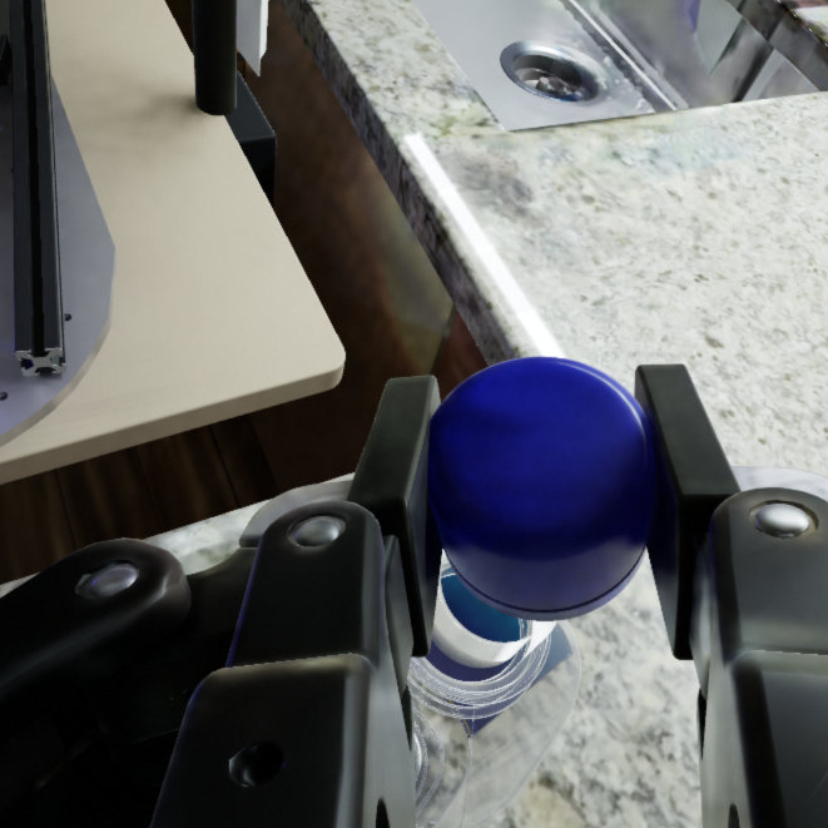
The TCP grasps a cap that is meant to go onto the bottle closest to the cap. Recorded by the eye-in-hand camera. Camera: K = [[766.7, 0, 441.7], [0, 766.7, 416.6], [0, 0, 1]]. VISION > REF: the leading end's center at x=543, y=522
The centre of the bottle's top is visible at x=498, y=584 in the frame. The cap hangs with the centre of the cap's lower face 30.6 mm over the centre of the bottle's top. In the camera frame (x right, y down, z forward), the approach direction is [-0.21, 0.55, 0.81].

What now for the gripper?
Swing the cap's back end 21.1 deg right, pivoting on its leading end. Shift the cap 1.8 mm right and 2.3 mm up in the image. Then push it straight on.
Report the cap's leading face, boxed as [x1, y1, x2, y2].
[442, 435, 648, 622]
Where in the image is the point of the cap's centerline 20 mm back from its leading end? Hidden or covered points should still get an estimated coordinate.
x=536, y=453
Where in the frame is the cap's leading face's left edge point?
x=441, y=529
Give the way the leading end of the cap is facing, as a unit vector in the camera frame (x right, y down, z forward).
[0.15, 0.56, 0.82]
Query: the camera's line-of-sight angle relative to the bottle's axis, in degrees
27.1 deg
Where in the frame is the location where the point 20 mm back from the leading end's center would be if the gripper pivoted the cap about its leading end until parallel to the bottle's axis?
x=592, y=454
